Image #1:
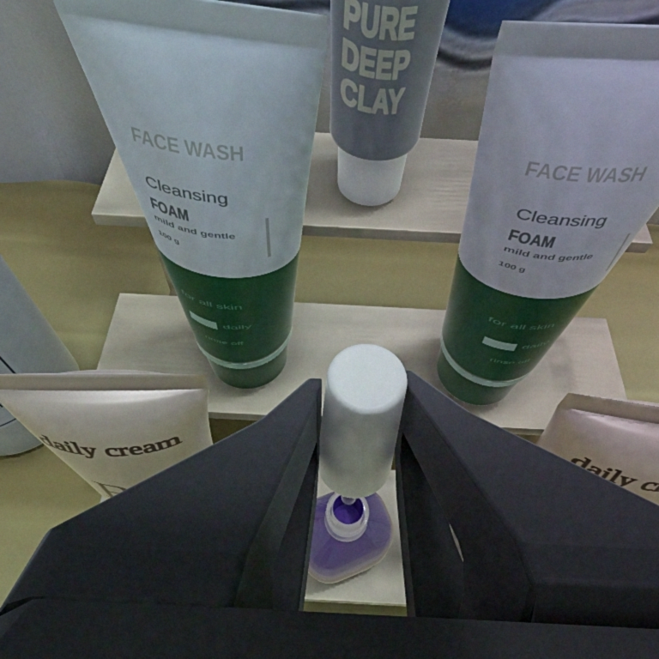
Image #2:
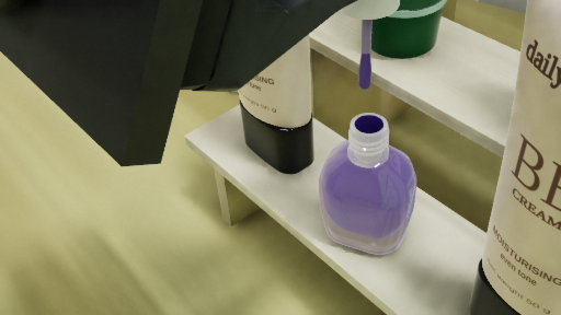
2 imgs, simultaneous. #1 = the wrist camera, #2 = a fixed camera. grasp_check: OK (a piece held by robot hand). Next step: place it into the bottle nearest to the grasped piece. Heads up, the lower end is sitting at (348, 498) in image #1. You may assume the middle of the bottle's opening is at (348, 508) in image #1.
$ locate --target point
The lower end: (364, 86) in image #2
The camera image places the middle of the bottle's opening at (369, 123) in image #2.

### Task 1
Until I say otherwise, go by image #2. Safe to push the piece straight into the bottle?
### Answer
Yes. It's lined up and straight, so guide it straight in.

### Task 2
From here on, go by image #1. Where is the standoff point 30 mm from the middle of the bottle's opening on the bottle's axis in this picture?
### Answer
(354, 475)

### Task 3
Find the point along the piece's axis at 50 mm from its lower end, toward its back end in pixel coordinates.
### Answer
(360, 421)

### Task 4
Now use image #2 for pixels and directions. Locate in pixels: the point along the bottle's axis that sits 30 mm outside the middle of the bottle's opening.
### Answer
(371, 43)

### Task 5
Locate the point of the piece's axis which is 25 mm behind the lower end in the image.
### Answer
(367, 12)

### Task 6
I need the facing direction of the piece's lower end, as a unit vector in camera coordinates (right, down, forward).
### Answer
[0.06, 0.74, 0.67]

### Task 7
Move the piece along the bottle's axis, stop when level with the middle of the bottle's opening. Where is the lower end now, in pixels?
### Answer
(363, 125)

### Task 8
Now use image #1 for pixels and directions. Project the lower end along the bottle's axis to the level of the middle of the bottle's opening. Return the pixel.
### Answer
(345, 513)
